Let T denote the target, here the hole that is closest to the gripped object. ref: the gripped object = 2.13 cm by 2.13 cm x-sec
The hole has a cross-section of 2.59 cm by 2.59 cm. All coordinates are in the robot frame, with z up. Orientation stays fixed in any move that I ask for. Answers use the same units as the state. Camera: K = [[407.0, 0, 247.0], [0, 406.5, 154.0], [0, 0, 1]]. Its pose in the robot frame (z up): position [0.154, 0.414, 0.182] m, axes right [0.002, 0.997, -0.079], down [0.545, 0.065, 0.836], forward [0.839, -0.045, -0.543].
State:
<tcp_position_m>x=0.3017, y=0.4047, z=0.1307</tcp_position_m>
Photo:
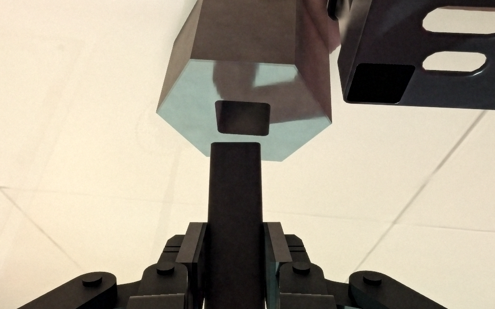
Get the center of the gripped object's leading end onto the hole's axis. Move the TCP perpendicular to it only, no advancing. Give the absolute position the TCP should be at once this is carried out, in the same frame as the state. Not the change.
x=0.3061, y=0.4058, z=0.1307
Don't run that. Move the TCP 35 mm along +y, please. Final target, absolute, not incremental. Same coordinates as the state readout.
x=0.3017, y=0.4397, z=0.1307
